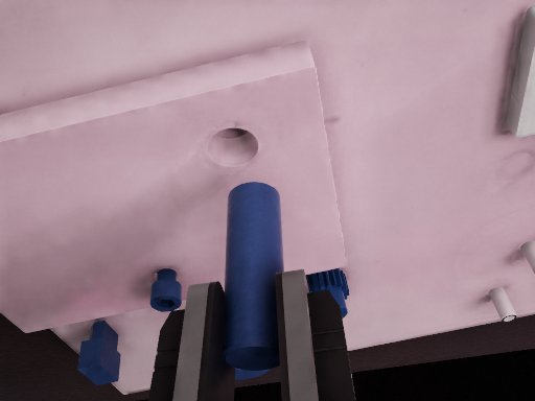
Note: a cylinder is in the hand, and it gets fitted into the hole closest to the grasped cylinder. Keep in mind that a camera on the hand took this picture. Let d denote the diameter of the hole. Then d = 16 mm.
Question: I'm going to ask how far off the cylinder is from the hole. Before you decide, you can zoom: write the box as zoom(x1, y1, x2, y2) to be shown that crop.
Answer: zoom(70, 70, 400, 400)
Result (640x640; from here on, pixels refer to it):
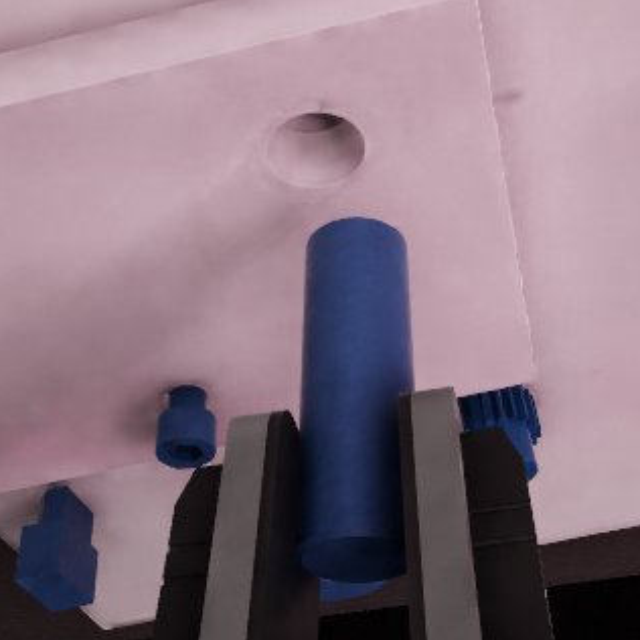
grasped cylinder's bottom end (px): [356, 247]
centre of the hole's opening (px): [315, 151]
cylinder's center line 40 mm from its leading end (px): [358, 492]
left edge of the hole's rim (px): [267, 157]
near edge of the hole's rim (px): [311, 114]
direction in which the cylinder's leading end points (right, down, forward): [-0.02, -0.77, 0.64]
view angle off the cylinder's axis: 49.7°
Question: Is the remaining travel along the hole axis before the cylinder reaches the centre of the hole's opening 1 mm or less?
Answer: no
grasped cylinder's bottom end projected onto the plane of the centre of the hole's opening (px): [344, 147]
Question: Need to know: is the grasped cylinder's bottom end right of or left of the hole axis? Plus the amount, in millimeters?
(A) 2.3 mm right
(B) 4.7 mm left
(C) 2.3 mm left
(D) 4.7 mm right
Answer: D
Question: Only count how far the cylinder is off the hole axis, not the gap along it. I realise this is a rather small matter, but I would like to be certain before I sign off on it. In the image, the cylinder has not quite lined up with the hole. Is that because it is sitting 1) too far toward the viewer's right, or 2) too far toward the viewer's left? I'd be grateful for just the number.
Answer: 1
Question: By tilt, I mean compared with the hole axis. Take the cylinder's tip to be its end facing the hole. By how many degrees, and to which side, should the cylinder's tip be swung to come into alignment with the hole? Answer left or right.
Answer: 4.9 degrees, left
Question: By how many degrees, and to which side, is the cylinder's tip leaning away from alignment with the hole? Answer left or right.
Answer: 4.9 degrees, right
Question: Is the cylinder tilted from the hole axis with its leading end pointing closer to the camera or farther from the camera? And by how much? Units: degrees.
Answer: closer, 2.4°
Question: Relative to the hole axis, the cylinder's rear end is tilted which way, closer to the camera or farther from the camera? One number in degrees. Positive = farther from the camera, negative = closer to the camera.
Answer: 2.4
